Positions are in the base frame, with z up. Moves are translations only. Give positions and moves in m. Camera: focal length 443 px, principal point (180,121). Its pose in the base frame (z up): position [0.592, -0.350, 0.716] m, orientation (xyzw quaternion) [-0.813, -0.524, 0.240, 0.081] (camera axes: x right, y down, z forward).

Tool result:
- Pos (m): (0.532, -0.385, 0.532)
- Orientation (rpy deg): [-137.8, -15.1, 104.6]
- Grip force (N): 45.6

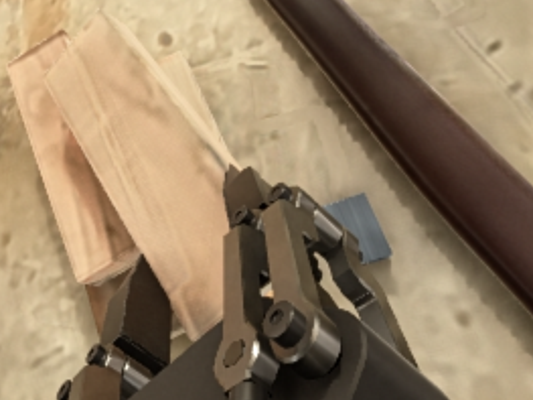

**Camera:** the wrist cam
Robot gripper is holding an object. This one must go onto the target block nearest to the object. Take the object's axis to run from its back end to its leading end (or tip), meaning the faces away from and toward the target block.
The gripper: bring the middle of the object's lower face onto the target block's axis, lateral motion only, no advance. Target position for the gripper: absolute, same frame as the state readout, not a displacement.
(0.530, -0.383, 0.532)
